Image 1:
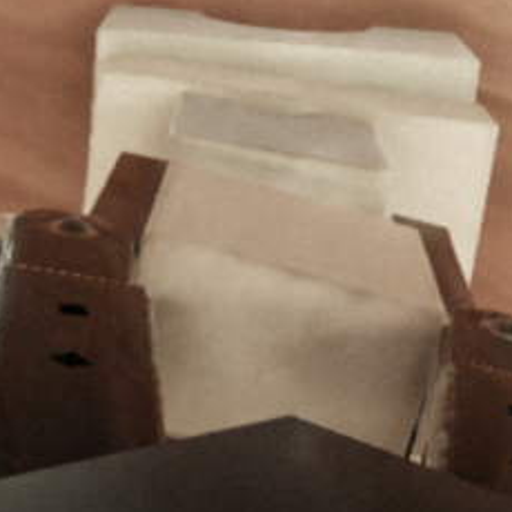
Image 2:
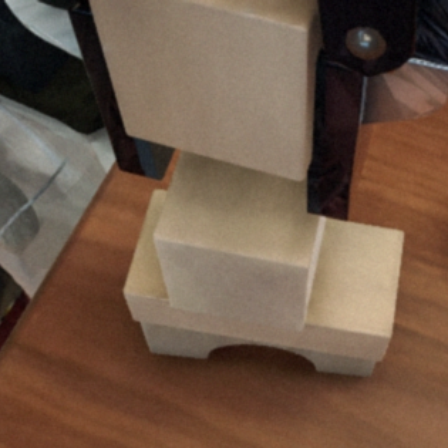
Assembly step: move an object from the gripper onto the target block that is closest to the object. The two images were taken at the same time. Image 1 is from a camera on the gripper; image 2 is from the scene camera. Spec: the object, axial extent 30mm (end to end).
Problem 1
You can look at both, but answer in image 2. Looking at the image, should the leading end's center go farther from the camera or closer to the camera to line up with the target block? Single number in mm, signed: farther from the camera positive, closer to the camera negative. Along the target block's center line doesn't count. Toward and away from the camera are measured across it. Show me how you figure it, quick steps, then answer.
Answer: Image 2: leading end at (243, 94), target block at (247, 187)
Image 1: leading end at (261, 310), target block at (262, 259)
Let g be the gap along the axis, d the offset away from image 2's camera, and s the offset to the right in image 2
s ≈ -0.2 mm
In image 2 it looks 15.0 mm out along the axis: 0.59 g + 0.81 d = 15.0
In image 1 it looks 5.7 mm out along the axis: 0.31 g - 0.95 d - 0.05 s = 5.7
Solving: g = 23.2 mm, d = 1.6 mm
Final answer: -1.6
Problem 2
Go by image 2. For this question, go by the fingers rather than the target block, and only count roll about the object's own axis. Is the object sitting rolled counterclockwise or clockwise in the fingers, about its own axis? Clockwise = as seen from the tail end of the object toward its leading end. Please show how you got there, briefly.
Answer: Across its leading end, its midline runs from (158, 71) to (328, 116)
Square in the fingers, that would run from (157, 74) to (329, 113)
So it's rolled about 3° clockwise
Final answer: Clockwise
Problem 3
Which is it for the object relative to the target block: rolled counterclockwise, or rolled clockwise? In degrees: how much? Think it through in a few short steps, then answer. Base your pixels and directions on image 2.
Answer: Across its leading end, its midline runs from (158, 71) to (328, 116)
Matched to the target block, that would run from (155, 78) to (330, 109)
So it's rolled about 6° clockwise
Final answer: 6° clockwise
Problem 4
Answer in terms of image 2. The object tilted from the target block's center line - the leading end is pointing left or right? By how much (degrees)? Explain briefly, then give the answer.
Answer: Leading end at (243, 94)
10 mm back along its center line: (239, 45)
If it were straight, that would be at (241, 46)
The difference has a component of 1.4 px left
At about 6.67 px/mm, that's 1.4 / 6.67 = 0.2 mm
Its tail end leans asin(0.2 / 10) = 1° that way, so its leading end points right
Final answer: 1° right
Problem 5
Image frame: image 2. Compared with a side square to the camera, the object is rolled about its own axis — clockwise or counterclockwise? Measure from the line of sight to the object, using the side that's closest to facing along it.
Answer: Clockwise
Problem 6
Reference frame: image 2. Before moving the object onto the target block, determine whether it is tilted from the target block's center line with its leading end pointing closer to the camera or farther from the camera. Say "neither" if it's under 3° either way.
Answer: neither
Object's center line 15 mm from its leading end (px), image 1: (258, 357)
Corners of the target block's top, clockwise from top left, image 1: (167, 132), (395, 170), (352, 381), (132, 347)
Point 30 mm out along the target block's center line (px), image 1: (264, 344)
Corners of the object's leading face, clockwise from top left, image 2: (189, 13), (351, 54), (302, 184), (124, 136)
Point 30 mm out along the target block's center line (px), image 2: (243, 71)
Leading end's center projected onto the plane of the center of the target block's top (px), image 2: (246, 181)
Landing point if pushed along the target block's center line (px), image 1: (259, 248)
